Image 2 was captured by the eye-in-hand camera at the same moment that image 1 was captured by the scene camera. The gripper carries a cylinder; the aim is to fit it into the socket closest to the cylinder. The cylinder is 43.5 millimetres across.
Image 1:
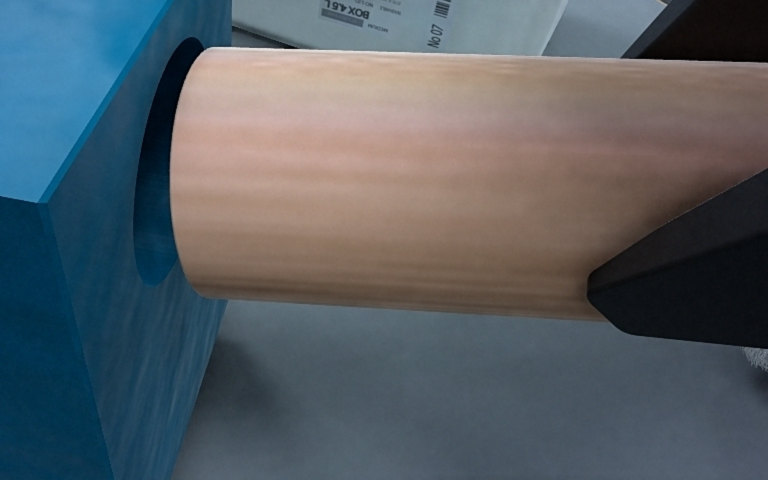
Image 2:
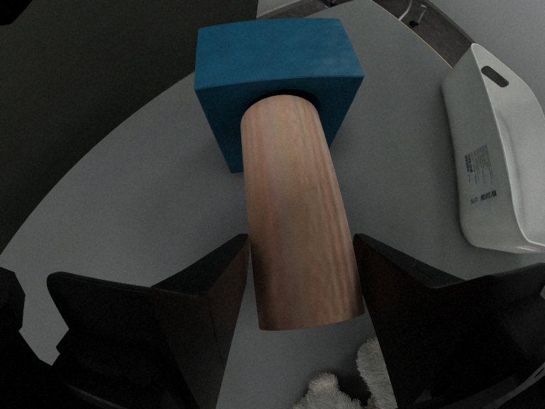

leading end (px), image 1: (216, 174)
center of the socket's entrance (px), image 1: (177, 164)
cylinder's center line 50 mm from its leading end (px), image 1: (502, 187)
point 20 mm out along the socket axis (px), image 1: (286, 184)
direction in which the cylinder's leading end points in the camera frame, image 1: [-0.99, -0.05, 0.09]
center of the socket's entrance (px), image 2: (283, 113)
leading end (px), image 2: (279, 123)
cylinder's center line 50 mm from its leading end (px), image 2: (294, 206)
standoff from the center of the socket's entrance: 7.9 mm
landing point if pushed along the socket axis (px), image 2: (278, 111)
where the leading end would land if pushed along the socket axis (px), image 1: (171, 166)
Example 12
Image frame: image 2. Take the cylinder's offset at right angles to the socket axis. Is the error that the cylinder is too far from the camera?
No
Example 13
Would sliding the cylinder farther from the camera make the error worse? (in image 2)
No
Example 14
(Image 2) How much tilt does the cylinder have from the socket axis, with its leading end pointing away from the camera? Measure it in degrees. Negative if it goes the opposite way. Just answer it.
10.8
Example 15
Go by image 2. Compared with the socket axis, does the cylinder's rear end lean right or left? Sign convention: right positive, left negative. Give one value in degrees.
1.4
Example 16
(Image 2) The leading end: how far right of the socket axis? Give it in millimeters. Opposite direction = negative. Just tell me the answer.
-2.7
